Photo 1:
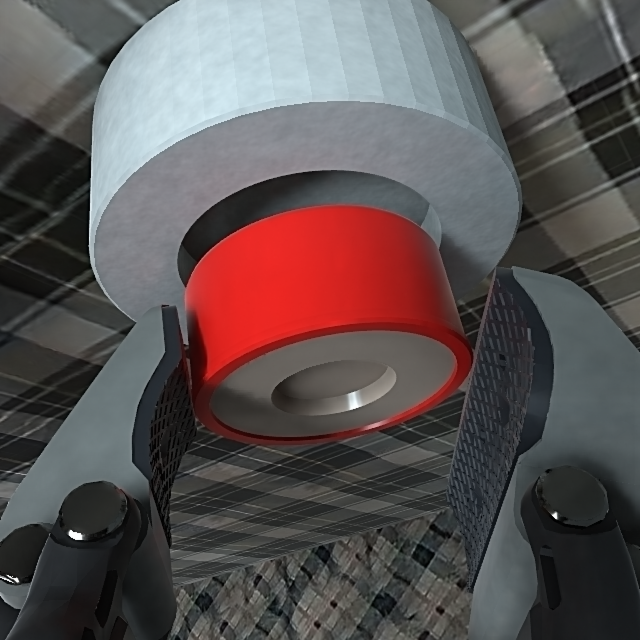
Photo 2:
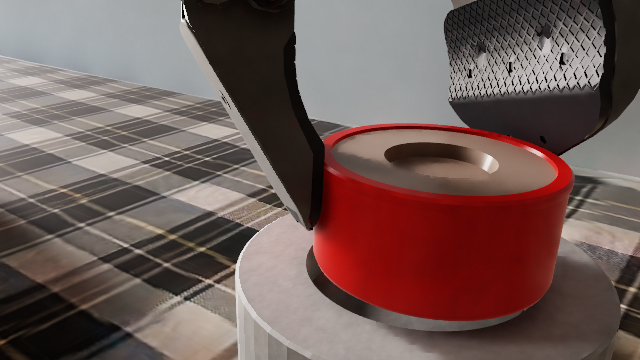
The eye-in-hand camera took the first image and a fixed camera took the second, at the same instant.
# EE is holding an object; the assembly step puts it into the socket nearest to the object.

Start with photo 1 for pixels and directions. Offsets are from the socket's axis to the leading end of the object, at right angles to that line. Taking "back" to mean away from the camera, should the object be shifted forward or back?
forward
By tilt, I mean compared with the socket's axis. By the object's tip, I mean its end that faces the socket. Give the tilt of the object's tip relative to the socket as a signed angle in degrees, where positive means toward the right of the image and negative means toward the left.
-1.8°
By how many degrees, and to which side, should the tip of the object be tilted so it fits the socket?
1.8° to the right
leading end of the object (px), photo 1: [313, 283]
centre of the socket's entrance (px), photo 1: [311, 260]
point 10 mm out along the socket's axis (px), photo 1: [318, 302]
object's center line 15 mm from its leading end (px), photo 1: [326, 348]
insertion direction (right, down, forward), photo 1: [-0.14, -0.86, 0.49]
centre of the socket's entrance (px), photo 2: [419, 263]
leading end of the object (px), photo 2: [428, 259]
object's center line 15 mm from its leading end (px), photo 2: [435, 197]
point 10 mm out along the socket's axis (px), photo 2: [423, 224]
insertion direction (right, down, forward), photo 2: [-0.02, 0.93, 0.36]
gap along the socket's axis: 3 mm
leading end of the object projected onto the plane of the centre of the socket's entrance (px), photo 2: [427, 271]
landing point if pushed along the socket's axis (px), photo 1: [311, 270]
